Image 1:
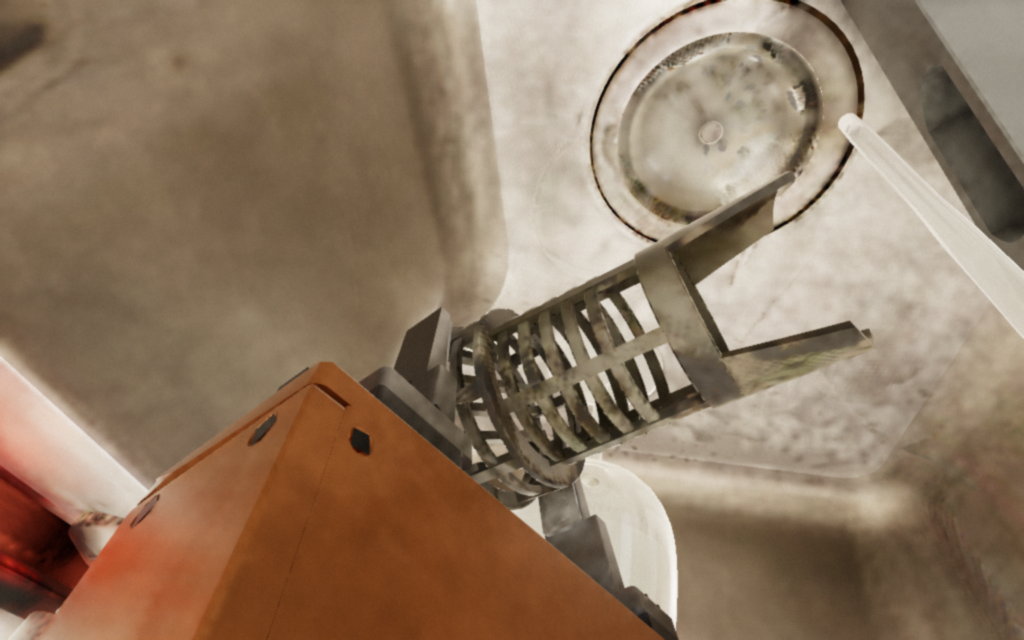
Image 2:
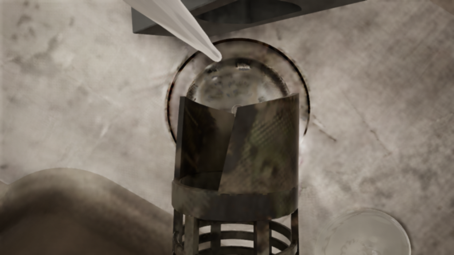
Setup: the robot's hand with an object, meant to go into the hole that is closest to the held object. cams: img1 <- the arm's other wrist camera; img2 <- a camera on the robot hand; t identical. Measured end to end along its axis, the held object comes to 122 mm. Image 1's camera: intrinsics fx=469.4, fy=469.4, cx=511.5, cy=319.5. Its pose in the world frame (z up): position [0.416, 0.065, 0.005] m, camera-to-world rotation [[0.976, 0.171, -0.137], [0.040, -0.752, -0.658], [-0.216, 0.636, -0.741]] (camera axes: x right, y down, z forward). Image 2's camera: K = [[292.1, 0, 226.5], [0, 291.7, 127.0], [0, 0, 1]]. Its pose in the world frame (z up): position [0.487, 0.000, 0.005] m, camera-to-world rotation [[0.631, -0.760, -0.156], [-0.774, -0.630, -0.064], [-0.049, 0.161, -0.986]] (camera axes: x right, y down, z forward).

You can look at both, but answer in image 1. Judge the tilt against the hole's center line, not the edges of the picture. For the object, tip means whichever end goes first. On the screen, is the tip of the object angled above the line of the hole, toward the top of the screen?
Yes
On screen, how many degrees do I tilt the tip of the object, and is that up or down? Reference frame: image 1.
4°, down
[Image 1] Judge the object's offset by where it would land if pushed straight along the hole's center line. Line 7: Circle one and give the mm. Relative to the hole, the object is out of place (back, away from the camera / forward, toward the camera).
Forward, toward the camera, 26.5 mm
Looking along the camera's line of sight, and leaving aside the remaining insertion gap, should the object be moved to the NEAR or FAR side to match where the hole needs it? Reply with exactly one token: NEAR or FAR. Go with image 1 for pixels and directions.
FAR
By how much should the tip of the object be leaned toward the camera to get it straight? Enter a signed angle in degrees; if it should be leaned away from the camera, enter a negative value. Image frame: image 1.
8°
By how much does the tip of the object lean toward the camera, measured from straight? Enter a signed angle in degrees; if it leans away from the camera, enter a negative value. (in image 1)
-8°
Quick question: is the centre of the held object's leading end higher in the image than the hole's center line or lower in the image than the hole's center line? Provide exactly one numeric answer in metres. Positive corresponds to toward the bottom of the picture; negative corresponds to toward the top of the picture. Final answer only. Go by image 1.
0.0119
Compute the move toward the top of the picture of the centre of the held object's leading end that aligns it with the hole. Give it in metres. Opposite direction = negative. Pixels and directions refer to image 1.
0.0119
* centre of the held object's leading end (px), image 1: [833, 255]
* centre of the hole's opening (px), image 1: [967, 155]
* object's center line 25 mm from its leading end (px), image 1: [740, 298]
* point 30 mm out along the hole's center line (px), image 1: [843, 207]
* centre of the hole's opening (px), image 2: [246, 13]
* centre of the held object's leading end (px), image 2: [235, 94]
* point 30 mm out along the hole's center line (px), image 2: [246, 75]
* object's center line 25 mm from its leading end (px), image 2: [235, 154]
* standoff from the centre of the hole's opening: 0.0385 m
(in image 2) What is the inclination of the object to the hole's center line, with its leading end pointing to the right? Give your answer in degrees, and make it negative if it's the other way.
1
